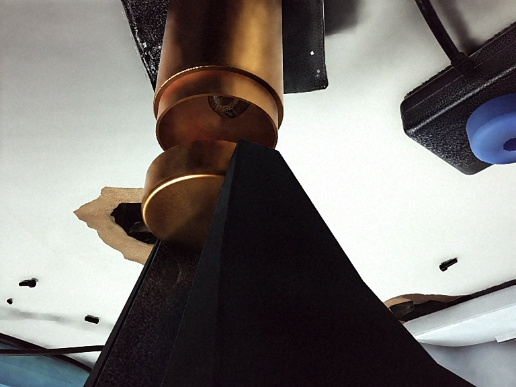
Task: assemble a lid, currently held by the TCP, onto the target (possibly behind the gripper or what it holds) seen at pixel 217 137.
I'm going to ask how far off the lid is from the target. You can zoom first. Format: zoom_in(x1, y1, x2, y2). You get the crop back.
zoom_in(100, 30, 320, 250)
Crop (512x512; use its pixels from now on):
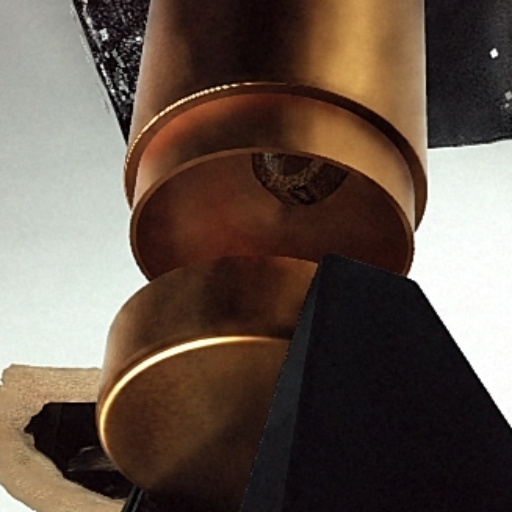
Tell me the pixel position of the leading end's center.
x=264, y=362
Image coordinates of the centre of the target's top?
x=272, y=249
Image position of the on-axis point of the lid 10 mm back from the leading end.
x=259, y=438
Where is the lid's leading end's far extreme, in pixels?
x=258, y=453
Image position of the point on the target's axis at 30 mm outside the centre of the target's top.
x=256, y=493
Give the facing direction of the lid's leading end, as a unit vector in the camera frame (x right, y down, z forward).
[0.00, -0.78, 0.62]
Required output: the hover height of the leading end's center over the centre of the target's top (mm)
10.2 mm
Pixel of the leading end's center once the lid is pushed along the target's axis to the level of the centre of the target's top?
x=269, y=287
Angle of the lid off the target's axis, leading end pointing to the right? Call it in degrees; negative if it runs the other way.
0
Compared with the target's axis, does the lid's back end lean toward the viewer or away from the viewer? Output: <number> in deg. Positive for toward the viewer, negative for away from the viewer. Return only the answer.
4
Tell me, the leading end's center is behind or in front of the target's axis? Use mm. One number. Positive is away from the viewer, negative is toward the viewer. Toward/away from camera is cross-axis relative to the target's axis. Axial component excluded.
6.6
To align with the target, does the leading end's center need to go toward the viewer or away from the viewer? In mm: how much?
toward, 6.6 mm
